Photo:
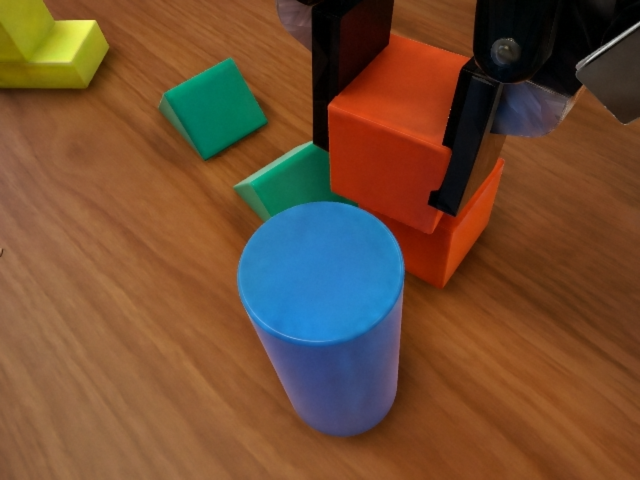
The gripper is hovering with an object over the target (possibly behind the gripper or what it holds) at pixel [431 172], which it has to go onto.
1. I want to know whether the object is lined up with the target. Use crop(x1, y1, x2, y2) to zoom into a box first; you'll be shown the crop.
crop(220, 0, 600, 380)
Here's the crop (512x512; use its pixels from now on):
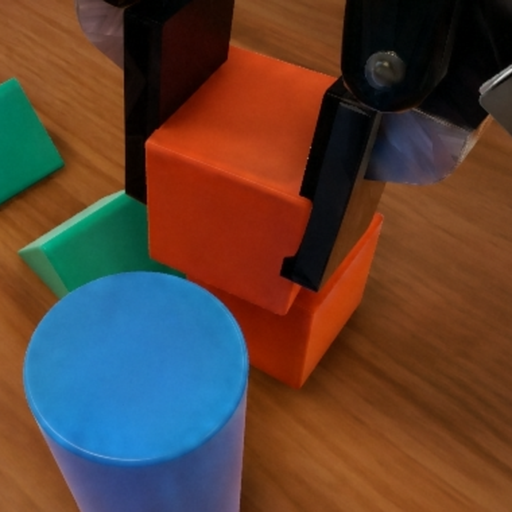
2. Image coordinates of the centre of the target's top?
(284, 231)
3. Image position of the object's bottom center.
(248, 235)
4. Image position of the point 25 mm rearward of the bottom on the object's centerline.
(262, 137)
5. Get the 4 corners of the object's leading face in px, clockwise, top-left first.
(217, 163), (345, 212), (284, 319), (147, 259)
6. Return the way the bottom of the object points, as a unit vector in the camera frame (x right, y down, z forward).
[0.04, 0.55, 0.84]
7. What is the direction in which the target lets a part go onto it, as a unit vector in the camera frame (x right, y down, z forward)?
[0.10, 0.56, 0.82]
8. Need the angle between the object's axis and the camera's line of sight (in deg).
41°
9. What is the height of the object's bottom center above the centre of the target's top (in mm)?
2 mm
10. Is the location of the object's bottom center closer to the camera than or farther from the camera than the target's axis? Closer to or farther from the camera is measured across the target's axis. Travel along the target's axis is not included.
closer
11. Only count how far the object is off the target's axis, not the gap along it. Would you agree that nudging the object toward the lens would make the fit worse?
Yes
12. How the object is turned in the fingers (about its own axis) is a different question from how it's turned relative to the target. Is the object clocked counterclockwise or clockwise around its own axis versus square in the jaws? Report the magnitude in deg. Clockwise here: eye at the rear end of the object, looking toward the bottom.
counterclockwise, 5°
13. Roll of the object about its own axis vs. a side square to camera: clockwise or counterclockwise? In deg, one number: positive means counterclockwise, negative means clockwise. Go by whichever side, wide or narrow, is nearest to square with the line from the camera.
-19
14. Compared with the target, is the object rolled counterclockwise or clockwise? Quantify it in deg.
counterclockwise, 6°
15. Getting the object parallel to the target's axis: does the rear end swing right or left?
left
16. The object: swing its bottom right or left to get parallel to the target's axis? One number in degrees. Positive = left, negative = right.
-4
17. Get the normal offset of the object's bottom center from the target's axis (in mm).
8 mm
